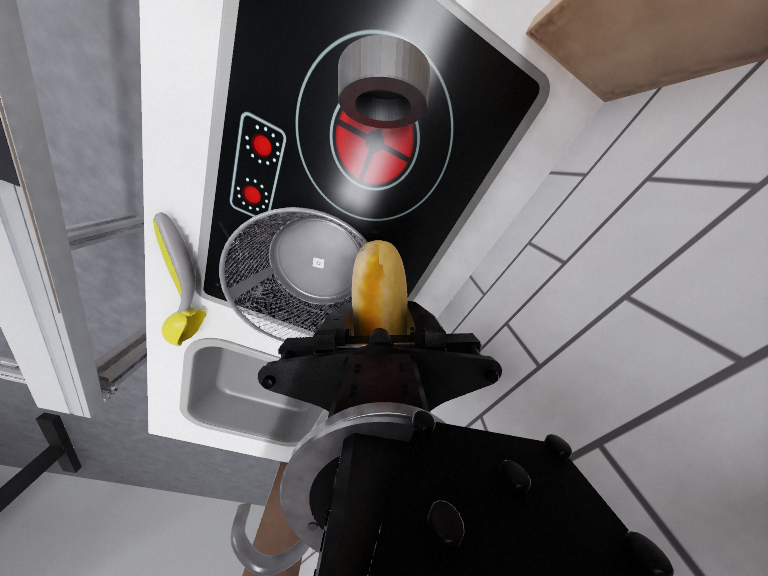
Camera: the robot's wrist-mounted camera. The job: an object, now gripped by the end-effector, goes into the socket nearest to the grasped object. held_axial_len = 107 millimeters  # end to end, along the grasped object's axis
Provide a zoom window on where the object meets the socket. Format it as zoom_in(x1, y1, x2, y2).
zoom_in(200, 20, 620, 440)
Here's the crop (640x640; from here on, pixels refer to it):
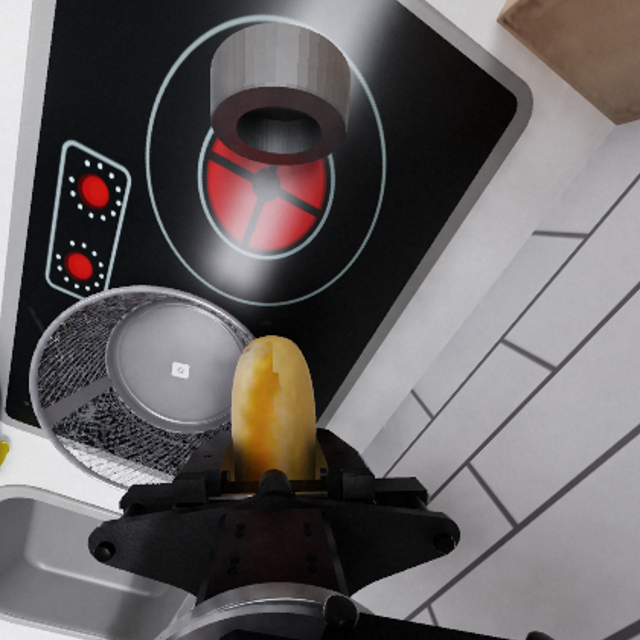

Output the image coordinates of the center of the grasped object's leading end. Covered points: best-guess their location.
(270, 335)

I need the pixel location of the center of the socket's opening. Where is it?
(279, 133)

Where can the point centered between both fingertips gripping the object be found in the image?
(275, 453)

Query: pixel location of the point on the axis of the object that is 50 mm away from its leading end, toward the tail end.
(274, 451)

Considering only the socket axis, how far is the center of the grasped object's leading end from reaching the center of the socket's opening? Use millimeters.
68.4 mm

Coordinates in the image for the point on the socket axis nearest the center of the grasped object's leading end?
(270, 335)

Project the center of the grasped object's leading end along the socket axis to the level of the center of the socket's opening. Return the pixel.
(279, 145)

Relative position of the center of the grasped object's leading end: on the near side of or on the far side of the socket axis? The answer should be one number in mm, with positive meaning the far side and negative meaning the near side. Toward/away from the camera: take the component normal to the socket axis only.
7.9

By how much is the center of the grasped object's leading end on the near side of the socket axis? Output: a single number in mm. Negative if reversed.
-7.9

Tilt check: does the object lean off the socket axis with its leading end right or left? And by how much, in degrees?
Left, 4°

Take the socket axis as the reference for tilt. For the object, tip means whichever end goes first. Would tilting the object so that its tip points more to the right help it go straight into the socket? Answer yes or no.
yes
